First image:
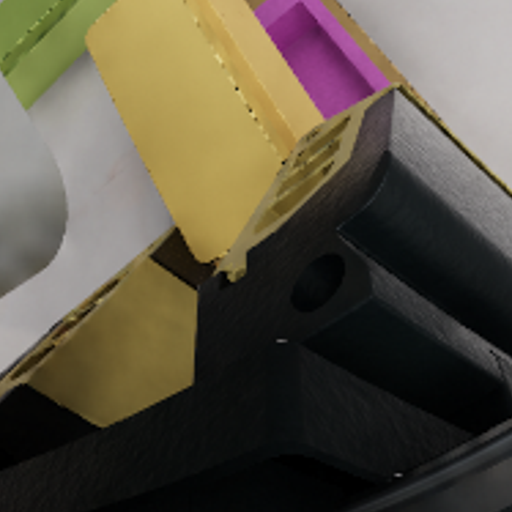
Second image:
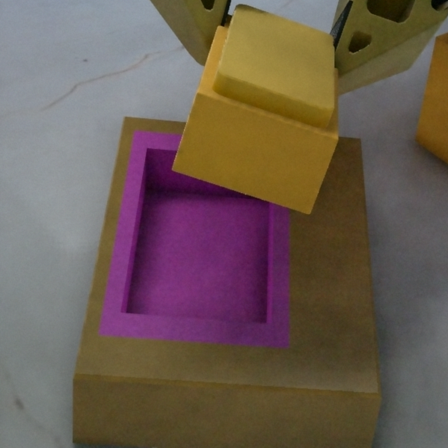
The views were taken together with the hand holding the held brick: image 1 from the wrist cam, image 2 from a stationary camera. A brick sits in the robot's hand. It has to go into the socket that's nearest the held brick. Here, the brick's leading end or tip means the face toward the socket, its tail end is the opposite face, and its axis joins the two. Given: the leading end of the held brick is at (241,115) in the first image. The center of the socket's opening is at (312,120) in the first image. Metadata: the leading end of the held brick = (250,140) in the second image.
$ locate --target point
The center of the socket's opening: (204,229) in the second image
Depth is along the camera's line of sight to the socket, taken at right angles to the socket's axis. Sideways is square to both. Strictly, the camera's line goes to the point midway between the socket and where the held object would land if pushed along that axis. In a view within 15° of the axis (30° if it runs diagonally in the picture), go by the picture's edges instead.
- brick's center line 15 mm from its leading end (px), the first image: (202,111)
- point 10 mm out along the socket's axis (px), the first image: (296,107)
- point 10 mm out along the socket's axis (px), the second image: (207,197)
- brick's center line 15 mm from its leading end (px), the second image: (269,85)
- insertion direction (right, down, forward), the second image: [-0.15, 0.79, 0.59]
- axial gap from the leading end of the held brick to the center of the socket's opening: 26.3 mm
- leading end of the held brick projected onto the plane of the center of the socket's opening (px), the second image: (241,225)
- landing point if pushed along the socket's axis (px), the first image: (288,150)

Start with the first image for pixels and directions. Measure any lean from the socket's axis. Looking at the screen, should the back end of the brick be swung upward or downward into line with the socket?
upward

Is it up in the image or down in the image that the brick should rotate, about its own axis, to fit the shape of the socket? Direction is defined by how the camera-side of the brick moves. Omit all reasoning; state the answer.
up

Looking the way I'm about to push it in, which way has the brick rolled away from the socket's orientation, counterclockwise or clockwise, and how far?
Clockwise, 5°.

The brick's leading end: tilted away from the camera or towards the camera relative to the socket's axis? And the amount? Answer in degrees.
8° away

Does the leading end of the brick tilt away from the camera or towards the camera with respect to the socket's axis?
away

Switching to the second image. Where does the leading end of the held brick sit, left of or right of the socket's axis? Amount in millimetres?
9.2 mm right

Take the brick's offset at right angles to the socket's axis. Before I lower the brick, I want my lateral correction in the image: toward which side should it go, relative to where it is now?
The left.
